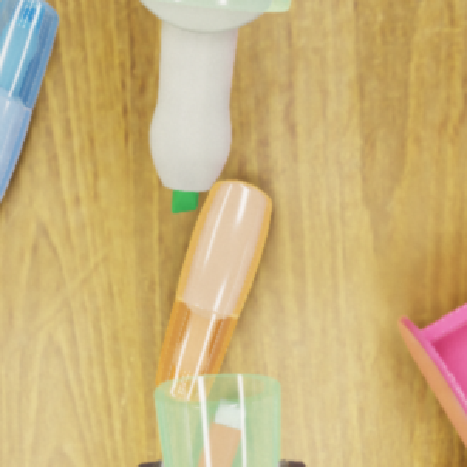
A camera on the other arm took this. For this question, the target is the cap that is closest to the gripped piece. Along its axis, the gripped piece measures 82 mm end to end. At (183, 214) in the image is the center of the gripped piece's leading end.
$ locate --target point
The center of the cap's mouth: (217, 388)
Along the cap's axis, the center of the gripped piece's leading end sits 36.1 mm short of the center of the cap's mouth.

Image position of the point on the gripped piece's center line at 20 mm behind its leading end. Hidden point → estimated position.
(194, 93)
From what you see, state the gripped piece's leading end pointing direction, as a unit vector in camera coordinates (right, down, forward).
[-0.11, 0.83, 0.55]
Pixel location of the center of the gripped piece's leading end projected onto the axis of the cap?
(205, 204)
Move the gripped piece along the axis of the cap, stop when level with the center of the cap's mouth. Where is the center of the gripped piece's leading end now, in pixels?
(198, 407)
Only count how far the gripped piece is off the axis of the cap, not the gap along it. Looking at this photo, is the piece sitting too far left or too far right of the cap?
It's sitting too far left.
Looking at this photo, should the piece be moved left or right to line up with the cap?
It should be moved right.
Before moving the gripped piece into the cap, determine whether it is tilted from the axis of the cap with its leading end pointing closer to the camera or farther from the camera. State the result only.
farther
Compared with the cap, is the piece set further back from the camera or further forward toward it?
Further forward
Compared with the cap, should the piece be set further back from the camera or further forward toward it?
Further back
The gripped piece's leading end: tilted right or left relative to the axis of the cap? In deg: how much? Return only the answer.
9° left
